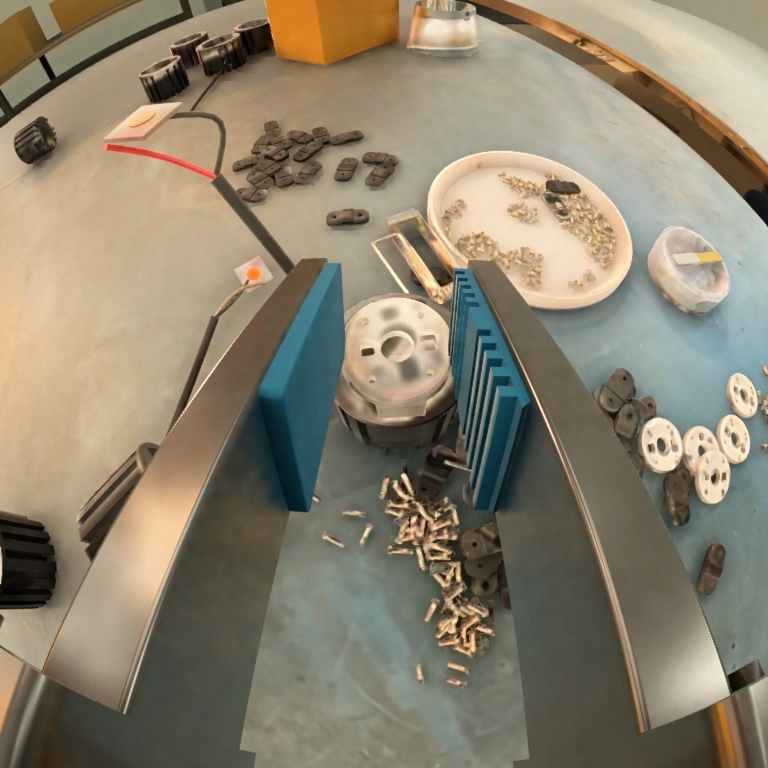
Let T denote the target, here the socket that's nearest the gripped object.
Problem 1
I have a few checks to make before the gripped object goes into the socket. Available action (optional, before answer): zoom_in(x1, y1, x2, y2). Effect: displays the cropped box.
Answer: zoom_in(220, 230, 570, 580)
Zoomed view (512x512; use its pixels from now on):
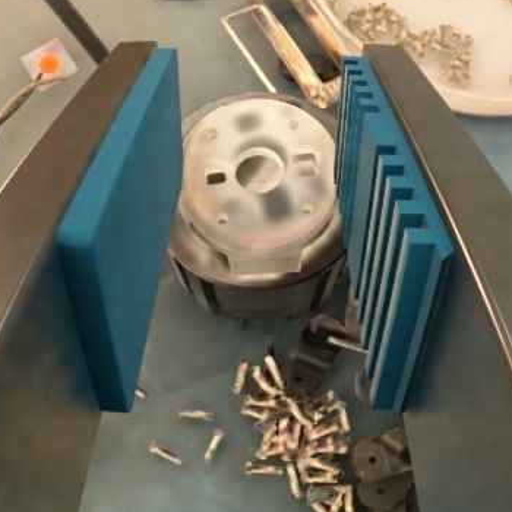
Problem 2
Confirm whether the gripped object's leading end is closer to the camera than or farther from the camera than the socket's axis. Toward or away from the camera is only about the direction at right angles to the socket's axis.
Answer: closer
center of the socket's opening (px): (258, 181)
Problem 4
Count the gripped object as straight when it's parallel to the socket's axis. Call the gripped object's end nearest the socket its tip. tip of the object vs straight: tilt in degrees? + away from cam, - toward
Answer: +4°
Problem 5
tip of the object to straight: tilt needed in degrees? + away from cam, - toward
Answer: -4°
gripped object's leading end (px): (258, 177)
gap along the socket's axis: 35.5 mm
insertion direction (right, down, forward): [0.04, 0.38, 0.92]
